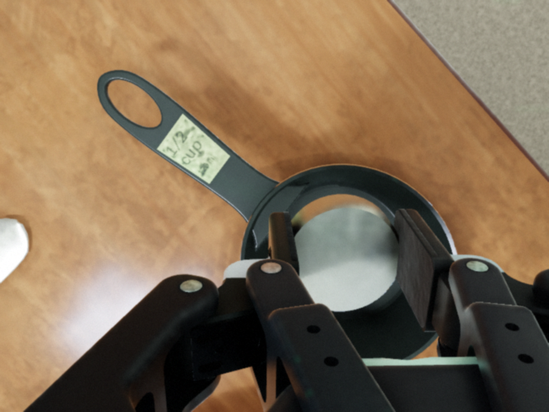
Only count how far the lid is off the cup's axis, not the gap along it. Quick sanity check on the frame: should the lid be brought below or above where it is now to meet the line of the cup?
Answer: Below
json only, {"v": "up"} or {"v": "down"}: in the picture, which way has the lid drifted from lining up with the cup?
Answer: {"v": "up"}
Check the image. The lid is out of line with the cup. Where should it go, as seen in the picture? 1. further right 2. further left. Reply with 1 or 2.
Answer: 1
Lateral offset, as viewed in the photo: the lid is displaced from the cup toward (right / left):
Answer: Left
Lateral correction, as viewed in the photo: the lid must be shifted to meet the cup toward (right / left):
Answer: Right
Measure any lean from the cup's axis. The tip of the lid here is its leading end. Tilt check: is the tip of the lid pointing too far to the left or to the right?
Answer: left
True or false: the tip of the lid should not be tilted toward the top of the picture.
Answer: True
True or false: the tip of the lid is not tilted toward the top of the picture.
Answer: False
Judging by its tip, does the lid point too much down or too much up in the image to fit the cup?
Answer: up
